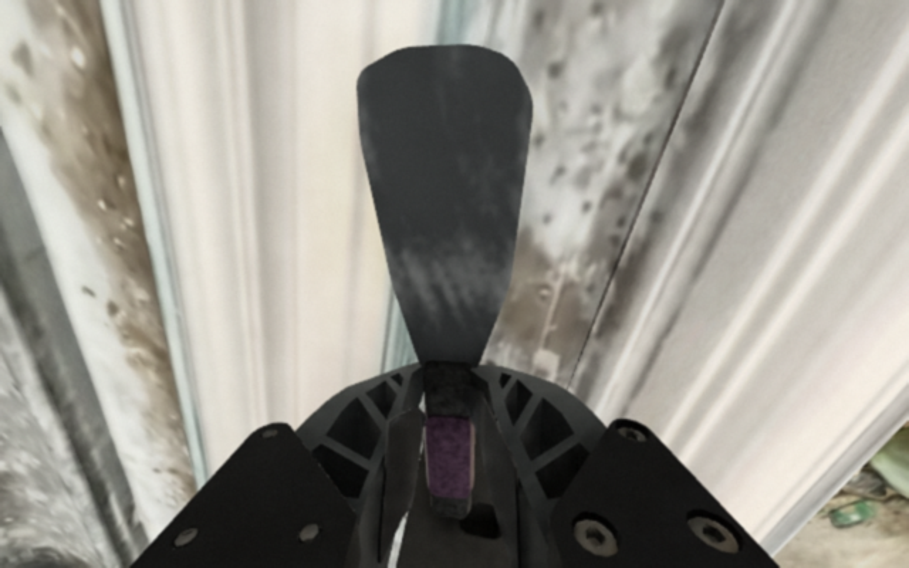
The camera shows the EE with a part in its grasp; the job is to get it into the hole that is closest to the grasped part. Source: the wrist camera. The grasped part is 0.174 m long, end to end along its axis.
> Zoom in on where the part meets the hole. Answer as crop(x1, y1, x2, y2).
crop(380, 398, 550, 568)
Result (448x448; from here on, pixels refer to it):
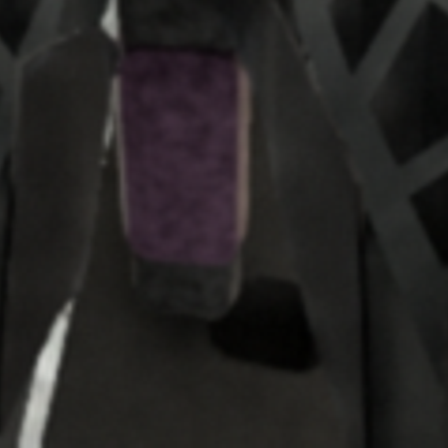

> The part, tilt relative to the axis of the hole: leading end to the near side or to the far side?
Far side

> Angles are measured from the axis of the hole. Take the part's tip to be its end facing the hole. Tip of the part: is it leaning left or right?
Right.

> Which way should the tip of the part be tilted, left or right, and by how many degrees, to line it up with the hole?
Left, 9 degrees

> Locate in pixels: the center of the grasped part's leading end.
(187, 288)

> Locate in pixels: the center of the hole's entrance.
(266, 319)

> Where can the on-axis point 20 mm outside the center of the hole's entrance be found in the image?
(288, 243)

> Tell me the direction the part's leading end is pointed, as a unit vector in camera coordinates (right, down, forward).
[0.01, 0.92, 0.39]

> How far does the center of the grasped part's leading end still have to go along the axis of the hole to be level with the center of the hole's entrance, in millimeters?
3.3 mm

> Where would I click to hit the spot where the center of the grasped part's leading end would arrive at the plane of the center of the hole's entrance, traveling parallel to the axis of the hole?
(184, 300)

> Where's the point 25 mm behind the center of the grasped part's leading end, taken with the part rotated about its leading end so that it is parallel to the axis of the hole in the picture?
(210, 190)

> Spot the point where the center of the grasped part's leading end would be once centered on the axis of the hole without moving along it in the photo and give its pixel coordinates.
(269, 307)
